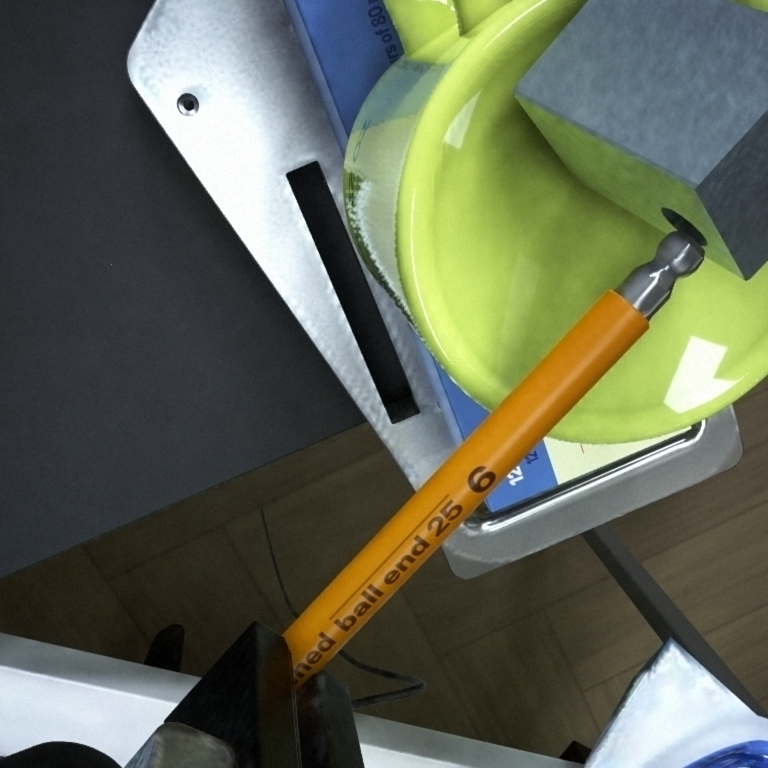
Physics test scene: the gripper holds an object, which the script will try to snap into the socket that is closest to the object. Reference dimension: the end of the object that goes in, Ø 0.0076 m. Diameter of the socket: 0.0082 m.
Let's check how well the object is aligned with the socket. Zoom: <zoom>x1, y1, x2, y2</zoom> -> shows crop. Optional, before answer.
<zoom>488, 150, 768, 430</zoom>
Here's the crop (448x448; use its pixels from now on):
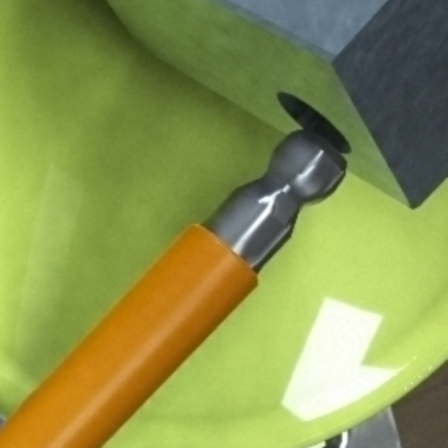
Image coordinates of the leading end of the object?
(326, 147)
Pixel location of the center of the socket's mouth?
(313, 123)
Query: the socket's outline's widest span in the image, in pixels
94 px
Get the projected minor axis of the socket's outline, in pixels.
22 px
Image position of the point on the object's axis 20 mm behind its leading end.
(156, 324)
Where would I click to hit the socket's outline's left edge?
(277, 93)
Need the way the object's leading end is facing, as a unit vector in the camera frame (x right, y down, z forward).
[0.67, -0.73, -0.15]
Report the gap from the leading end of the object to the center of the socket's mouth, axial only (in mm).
2.4 mm
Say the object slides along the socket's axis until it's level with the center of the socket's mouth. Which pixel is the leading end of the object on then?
(347, 124)
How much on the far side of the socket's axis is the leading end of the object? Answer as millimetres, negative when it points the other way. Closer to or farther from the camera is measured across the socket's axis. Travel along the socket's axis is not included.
-6.9
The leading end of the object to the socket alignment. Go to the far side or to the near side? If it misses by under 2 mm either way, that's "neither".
far side
